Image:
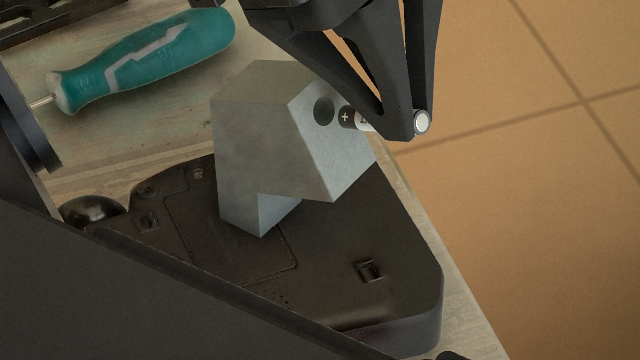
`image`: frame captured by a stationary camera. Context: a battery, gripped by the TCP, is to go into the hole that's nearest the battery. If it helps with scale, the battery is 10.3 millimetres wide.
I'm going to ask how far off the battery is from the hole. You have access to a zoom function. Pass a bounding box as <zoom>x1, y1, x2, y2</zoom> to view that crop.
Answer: <zoom>280, 60, 380, 160</zoom>
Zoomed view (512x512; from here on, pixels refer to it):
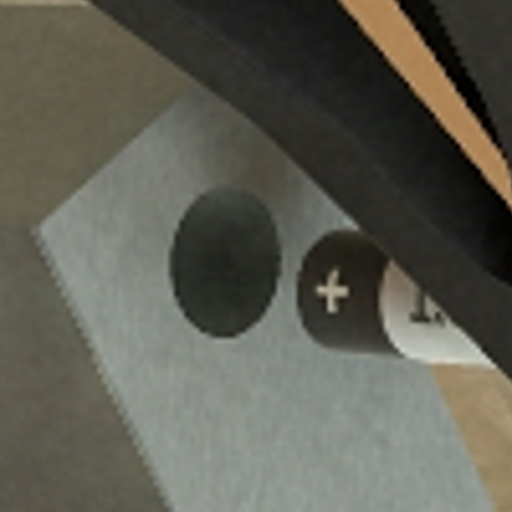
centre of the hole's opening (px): (225, 262)
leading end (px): (326, 289)
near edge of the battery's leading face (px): (283, 286)
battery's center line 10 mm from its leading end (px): (414, 295)
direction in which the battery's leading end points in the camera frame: [-0.70, -0.08, 0.71]
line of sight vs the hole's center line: 44 degrees
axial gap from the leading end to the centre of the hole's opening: 10.0 mm
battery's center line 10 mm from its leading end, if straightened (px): (413, 295)
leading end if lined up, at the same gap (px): (310, 267)
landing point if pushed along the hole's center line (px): (242, 283)
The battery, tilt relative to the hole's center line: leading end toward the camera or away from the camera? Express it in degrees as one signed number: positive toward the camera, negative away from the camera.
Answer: 1
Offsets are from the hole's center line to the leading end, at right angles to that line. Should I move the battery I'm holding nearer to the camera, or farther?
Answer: I should move it nearer.
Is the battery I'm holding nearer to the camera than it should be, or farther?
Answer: It's farther than it should be.
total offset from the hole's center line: 2.6 mm
